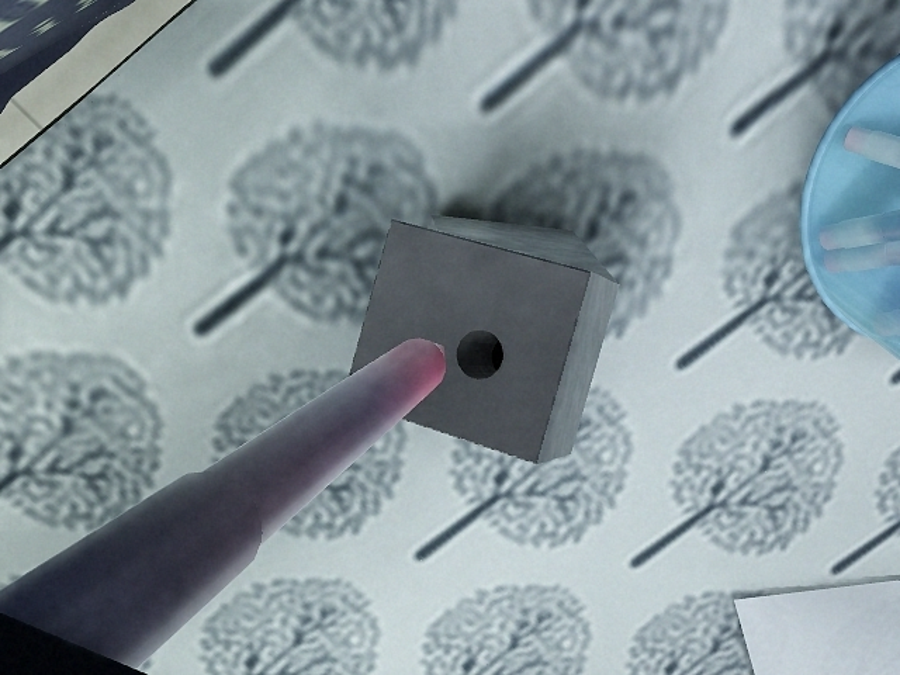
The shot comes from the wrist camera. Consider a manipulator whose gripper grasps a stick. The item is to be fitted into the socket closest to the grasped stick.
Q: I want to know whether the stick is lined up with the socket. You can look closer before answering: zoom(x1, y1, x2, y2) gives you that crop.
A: zoom(330, 220, 550, 440)
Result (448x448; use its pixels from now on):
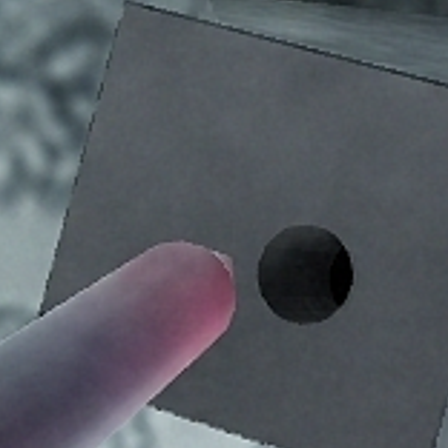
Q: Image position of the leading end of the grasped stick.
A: (221, 265)
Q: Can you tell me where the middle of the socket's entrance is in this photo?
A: (304, 274)
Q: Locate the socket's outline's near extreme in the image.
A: (353, 278)
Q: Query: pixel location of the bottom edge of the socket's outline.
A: (300, 324)
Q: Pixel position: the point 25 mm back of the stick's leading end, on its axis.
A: (153, 317)
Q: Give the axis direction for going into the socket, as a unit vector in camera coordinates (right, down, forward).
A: [0.33, 0.04, 0.94]
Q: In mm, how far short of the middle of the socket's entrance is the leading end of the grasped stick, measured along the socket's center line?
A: 23 mm
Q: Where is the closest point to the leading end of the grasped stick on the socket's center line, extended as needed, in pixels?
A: (223, 268)
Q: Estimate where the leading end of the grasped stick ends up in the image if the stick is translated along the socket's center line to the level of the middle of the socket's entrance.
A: (303, 271)
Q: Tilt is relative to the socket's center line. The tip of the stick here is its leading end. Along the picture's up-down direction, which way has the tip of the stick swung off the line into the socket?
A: Upward
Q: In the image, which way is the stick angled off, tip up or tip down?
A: Tip up
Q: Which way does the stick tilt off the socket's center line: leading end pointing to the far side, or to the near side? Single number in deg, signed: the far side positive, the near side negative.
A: 9
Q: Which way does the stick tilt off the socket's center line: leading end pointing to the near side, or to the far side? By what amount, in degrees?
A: 9° to the far side
